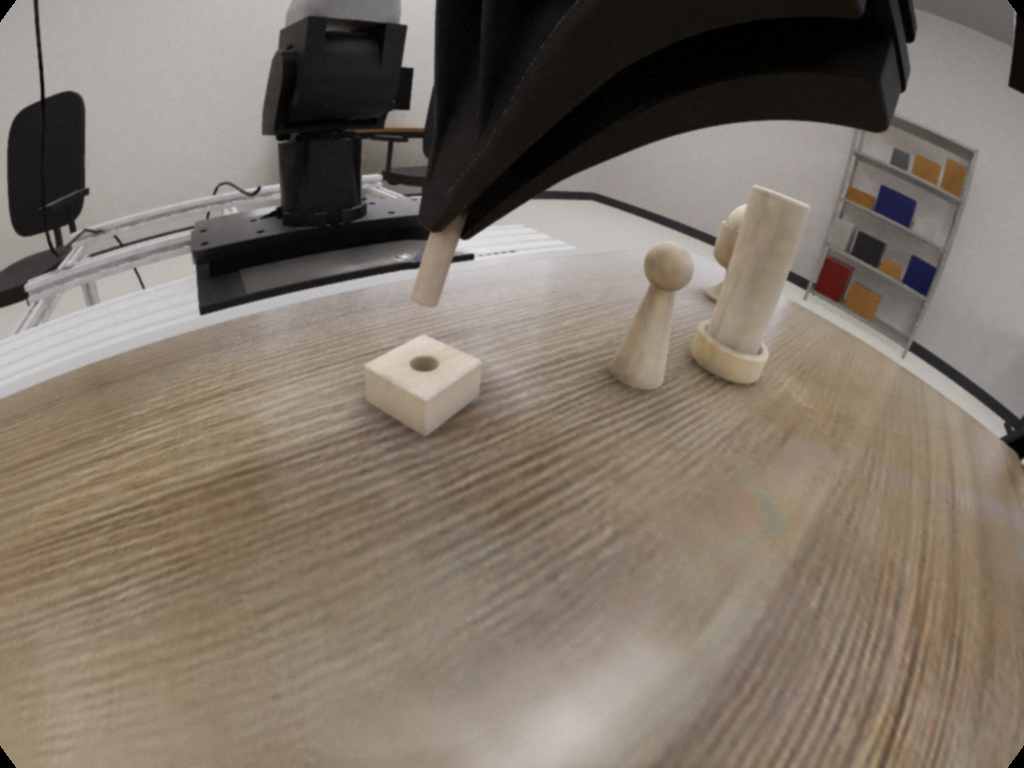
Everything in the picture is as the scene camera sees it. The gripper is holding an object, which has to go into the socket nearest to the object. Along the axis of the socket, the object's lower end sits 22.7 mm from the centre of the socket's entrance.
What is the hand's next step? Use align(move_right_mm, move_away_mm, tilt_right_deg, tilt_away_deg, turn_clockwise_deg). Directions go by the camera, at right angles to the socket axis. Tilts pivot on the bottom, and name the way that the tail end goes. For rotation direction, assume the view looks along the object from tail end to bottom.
align(0.7, 0.6, -15, -7, 0)
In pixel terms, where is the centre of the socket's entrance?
[424, 362]
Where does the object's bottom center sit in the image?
[423, 301]
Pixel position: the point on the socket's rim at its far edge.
[424, 355]
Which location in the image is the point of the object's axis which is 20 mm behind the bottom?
[443, 241]
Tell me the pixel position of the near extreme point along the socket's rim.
[424, 370]
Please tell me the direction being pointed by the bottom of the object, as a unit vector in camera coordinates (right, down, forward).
[-0.35, 0.85, 0.39]
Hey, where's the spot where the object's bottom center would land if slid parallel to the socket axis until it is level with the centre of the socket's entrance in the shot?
[422, 363]
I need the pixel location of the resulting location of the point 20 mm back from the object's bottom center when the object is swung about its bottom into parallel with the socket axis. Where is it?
[426, 239]
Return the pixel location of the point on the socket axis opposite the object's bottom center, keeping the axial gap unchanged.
[425, 301]
